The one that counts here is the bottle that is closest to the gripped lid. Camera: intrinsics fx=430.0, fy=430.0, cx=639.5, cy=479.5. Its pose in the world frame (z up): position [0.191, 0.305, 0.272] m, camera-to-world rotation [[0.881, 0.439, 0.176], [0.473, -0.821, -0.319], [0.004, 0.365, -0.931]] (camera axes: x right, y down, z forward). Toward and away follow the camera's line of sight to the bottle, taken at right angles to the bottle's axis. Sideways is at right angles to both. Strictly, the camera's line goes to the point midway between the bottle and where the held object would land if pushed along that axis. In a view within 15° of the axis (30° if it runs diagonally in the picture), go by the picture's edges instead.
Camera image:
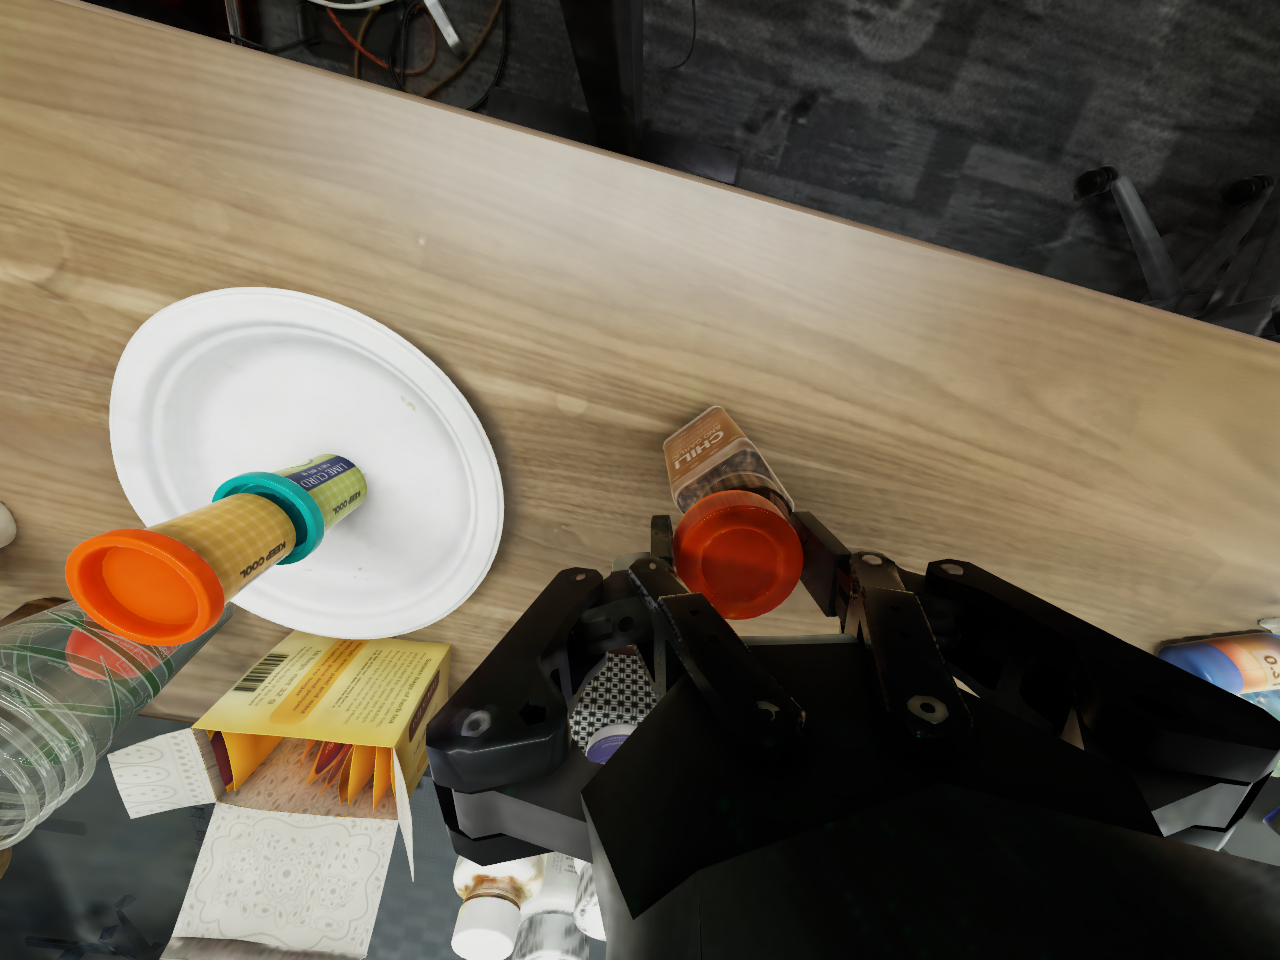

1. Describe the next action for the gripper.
Tilt the gripped lid's rear end 6° further from the camera, pivoting on its leading end. Move the gripped lid 8 mm to the right. Then push it straight on.
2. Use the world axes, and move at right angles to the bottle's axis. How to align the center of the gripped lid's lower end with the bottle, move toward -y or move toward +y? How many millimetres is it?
6 mm +y
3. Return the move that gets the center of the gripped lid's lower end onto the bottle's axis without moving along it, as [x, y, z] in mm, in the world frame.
[5.1, 6.4, 0.0]
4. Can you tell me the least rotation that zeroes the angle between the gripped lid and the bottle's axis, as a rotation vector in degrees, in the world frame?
[4, 4, 0]
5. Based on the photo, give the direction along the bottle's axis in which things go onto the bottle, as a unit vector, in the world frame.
[0.00, 0.00, -1.00]
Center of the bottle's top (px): (746, 528)
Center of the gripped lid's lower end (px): (731, 545)
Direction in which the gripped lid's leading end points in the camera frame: [0.02, -0.27, 0.96]
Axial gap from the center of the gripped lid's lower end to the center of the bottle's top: 8 mm
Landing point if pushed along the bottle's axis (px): (726, 535)
